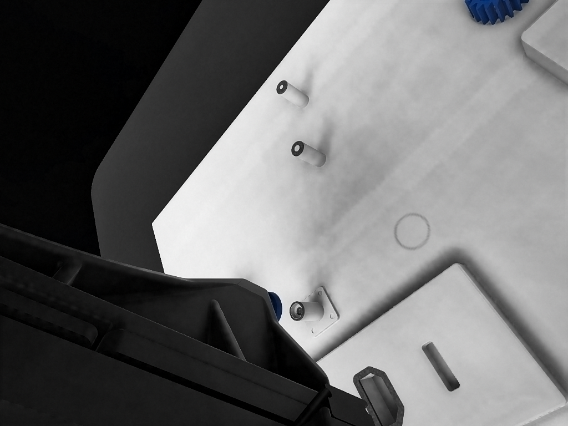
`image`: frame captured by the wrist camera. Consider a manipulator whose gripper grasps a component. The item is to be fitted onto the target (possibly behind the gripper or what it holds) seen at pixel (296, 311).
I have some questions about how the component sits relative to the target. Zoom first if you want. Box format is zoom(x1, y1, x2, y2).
zoom(220, 270, 320, 370)
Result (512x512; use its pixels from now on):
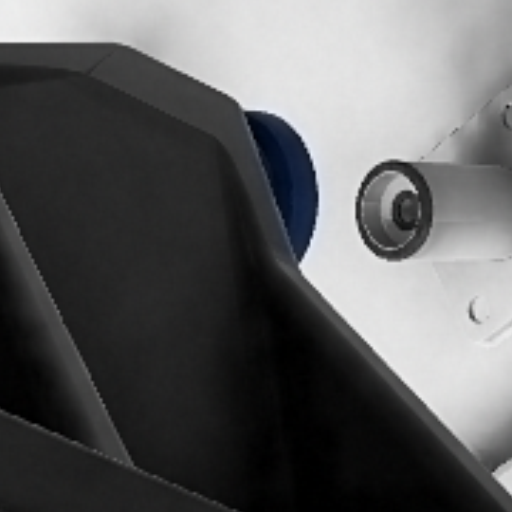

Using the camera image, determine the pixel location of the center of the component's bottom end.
x=256, y=201

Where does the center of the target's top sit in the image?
x=390, y=210

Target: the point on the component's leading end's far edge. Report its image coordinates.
x=193, y=200

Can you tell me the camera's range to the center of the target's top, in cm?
17.3 cm

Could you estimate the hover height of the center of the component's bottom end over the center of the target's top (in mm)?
11.9

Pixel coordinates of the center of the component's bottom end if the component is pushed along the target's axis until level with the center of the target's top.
x=349, y=203

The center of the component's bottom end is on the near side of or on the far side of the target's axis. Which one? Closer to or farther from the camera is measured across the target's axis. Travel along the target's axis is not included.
far side
